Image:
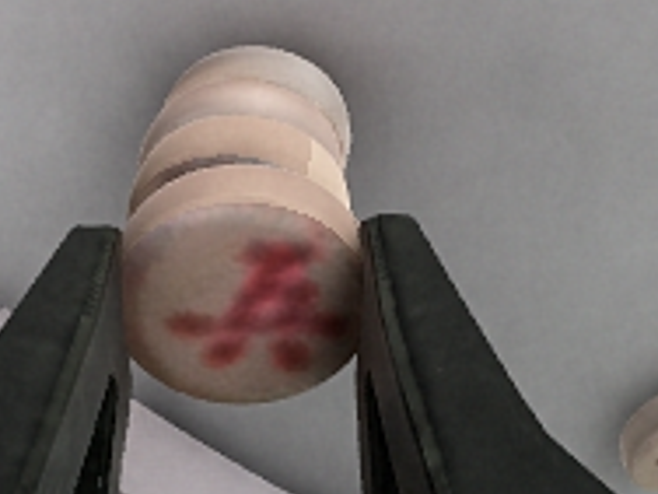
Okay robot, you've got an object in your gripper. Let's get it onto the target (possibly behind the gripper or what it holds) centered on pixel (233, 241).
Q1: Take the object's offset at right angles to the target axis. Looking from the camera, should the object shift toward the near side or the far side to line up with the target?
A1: Far side
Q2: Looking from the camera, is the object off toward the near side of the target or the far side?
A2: Near side
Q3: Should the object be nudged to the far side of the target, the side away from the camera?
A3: Yes
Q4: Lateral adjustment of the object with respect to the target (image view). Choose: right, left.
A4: Left
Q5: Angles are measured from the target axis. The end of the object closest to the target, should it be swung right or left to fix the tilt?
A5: It should be swung right.
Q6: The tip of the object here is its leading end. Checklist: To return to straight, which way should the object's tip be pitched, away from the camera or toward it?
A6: The tip should be pitched 12° toward the camera.
